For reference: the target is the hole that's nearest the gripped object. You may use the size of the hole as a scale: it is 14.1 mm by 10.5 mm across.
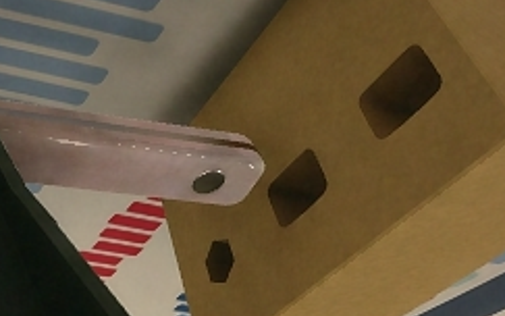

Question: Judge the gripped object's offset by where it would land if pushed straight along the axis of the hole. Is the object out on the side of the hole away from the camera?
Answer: No

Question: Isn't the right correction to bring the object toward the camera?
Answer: No

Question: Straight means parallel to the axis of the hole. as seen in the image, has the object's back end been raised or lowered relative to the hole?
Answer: it's been lowered.

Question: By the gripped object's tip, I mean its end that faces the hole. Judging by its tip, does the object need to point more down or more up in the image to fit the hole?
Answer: down

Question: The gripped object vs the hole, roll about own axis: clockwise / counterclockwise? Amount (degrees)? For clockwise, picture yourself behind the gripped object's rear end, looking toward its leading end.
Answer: 8° counterclockwise

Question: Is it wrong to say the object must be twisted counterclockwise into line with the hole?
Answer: Yes

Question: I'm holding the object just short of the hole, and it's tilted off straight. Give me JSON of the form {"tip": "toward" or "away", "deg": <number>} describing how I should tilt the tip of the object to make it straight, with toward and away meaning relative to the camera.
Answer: {"tip": "toward", "deg": 2}

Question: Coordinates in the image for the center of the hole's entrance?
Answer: [295, 188]

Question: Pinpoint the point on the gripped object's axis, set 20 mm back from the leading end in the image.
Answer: [155, 160]

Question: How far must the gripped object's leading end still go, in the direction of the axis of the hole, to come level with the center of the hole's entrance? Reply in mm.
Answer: 10.4 mm

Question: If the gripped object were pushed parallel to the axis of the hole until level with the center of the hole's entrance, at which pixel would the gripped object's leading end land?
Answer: [302, 182]
